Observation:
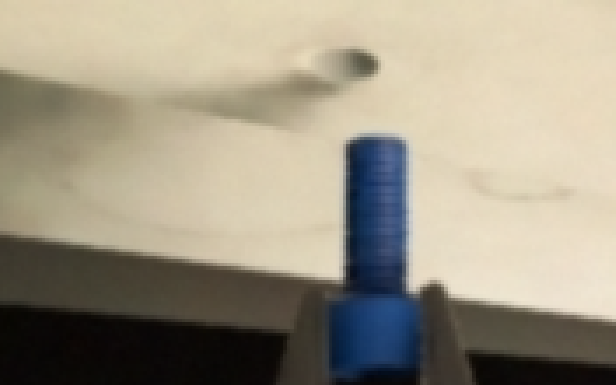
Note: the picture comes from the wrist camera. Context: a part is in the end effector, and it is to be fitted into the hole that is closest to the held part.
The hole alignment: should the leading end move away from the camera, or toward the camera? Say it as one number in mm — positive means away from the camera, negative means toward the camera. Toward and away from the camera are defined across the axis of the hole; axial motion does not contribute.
-2.2

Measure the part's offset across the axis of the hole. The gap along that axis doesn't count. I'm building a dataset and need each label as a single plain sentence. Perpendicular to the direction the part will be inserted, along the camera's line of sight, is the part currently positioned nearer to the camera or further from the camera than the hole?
It is positioned further from the camera.

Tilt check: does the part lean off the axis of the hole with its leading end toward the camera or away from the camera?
Toward

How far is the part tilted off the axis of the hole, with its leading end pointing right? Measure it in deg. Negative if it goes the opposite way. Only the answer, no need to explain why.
-1
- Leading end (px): (377,145)
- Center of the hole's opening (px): (343,65)
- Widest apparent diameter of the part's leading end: 63 px
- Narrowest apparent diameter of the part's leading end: 21 px
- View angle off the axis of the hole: 62°
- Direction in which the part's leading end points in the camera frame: [-0.02, -0.93, 0.36]
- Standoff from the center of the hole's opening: 10.0 mm
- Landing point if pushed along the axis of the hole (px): (378,74)
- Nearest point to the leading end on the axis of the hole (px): (341,137)
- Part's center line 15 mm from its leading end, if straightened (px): (375,261)
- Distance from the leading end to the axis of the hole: 5.0 mm
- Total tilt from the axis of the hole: 4°
